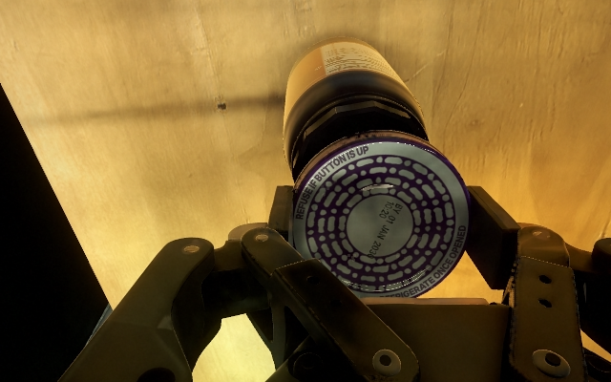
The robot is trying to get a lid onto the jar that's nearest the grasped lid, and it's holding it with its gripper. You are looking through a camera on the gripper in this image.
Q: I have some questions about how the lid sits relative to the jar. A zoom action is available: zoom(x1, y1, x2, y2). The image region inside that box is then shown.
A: zoom(200, 30, 520, 350)
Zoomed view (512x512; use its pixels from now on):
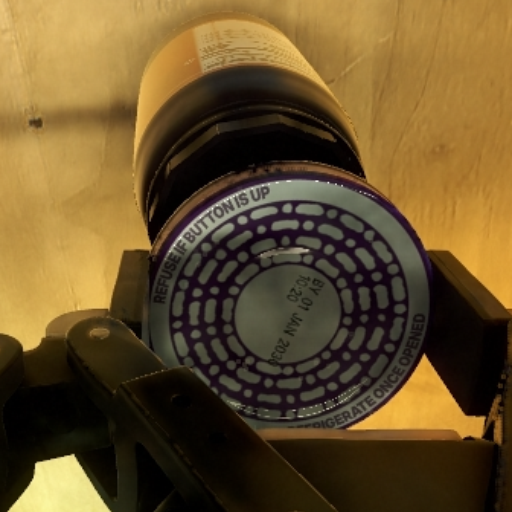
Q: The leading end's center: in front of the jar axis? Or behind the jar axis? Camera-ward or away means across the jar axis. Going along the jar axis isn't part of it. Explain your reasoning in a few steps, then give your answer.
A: Leading end at x=281, y=301, jar at x=261, y=230
Gap along the axis ≈ 27.1 mm
Pushed straight on, it lands at x=265, y=245
Its miss has a component of 15.7 px away from the viewer
Scale that way ≈ 3.23 px/mm
Offset = 15.7 / 3.23 = 4.9 mm
=> Behind
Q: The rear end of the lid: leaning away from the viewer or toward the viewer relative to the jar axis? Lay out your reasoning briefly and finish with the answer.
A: If it were straight, the lid would be seen about 35° from end-on
It's seen about 24° from end-on
Its rear end leans 35 - 24 = 11° toward the viewer, so its leading end points away from the viewer
=> Toward
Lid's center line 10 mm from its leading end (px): x=289, y=318
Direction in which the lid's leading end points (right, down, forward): [0.00, -0.31, 0.95]
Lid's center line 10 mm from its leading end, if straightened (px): x=289, y=326
